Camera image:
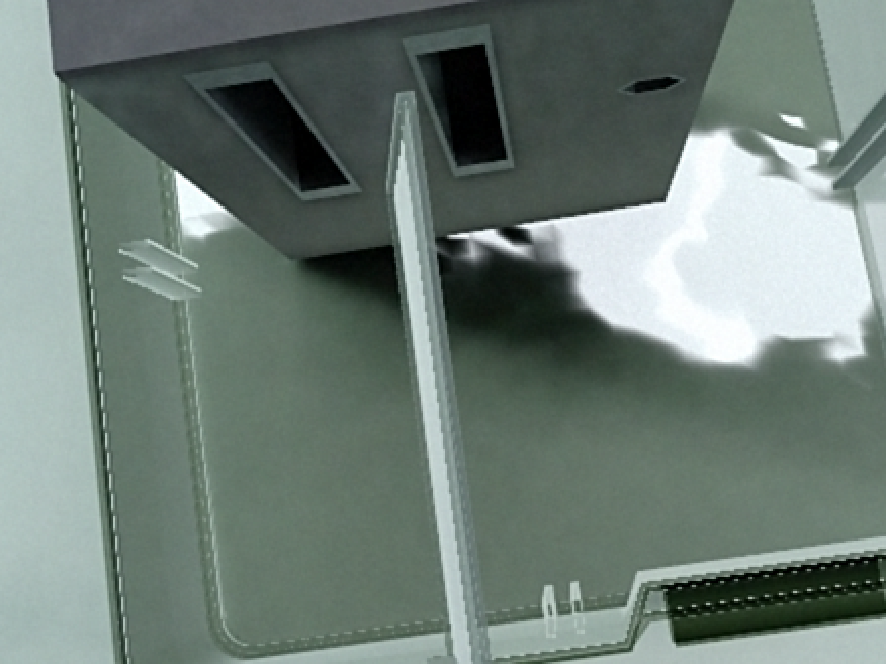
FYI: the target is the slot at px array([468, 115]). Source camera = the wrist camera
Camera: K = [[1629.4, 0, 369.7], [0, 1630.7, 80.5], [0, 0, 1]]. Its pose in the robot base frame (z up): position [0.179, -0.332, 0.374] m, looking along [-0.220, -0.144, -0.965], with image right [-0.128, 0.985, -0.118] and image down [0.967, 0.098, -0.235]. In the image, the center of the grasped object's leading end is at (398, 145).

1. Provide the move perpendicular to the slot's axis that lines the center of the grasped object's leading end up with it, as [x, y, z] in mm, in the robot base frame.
[-2.0, 7.3, -0.4]

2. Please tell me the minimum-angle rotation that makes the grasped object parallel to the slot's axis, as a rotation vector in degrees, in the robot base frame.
[0, -1, 1]

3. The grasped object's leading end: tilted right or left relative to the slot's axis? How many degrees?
Right, 1 deg

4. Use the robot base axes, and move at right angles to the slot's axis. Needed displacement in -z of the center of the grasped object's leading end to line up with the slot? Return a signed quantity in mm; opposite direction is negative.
0

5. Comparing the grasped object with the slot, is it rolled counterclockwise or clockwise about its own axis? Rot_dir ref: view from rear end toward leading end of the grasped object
Clockwise
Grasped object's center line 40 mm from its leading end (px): (451, 548)
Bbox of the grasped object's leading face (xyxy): [386, 88, 413, 188]
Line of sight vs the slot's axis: 77 deg
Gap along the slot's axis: 2 mm
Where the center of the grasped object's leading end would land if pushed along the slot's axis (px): (395, 125)
